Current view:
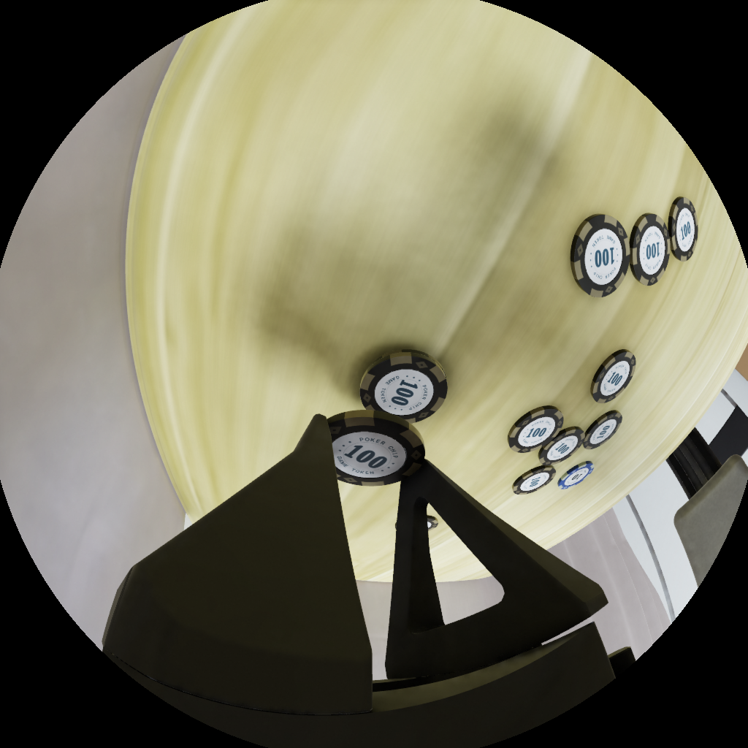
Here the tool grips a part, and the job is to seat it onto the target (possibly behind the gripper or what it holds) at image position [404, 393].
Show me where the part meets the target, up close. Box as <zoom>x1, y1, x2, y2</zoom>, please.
<zoom>270, 270, 520, 520</zoom>
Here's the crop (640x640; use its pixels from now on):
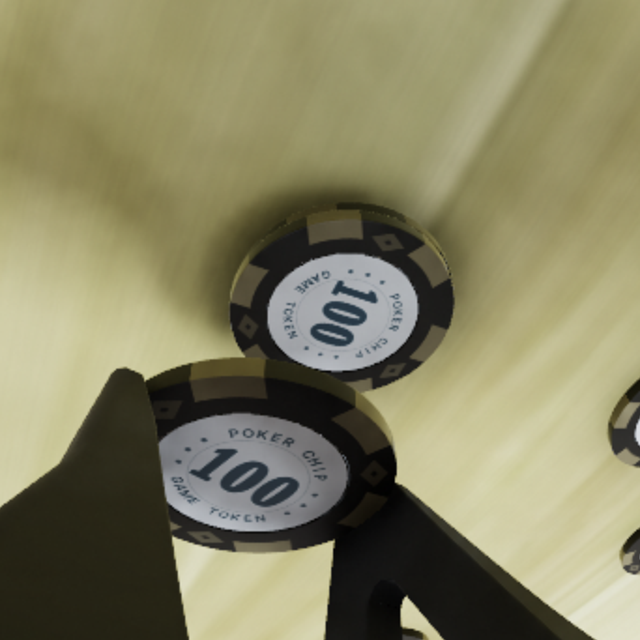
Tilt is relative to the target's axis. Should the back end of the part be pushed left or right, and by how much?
Right, 2°
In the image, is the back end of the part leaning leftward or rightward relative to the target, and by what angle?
Leftward, 2°
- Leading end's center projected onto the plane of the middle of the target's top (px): (253, 310)
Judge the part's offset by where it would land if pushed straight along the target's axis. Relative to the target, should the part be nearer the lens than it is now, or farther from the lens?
Farther
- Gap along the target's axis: 33.4 mm
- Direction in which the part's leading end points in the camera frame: [0.04, -0.58, 0.81]
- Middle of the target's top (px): (343, 316)
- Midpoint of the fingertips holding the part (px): (248, 462)
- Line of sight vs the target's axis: 40°
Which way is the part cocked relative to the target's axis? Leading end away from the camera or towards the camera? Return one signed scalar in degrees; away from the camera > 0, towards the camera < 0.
0
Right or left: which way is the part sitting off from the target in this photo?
left
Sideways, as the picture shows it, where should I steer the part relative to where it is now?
Further right
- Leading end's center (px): (249, 461)
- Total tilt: 2°
